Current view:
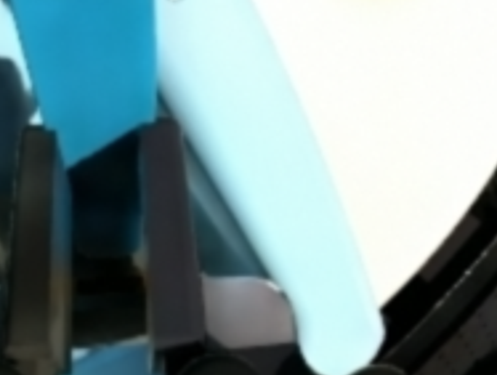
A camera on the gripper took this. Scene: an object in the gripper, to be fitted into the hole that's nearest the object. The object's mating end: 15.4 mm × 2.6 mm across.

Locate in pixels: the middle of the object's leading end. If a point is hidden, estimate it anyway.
[110, 253]

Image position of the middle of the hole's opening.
[110, 285]

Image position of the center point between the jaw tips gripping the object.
[102, 153]

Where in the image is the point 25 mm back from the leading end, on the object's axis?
[103, 209]

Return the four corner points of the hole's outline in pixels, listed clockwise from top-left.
[75, 279], [142, 274], [145, 290], [76, 295]

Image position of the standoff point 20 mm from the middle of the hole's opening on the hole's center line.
[123, 248]

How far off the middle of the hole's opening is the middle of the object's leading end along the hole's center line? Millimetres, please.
2.4 mm

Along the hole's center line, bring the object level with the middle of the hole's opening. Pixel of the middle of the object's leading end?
[109, 257]

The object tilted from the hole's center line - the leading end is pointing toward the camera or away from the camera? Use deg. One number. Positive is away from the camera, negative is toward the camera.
9

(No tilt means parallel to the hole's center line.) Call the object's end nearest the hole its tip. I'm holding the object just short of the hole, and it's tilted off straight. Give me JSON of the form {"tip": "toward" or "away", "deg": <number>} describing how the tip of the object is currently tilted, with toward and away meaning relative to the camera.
{"tip": "away", "deg": 9}

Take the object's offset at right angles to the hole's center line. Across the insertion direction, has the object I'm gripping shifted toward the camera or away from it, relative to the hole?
It has shifted away from the camera.

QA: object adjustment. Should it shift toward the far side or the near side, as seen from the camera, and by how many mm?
Near side, 7.3 mm

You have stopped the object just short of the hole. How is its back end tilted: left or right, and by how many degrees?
Left, 9°
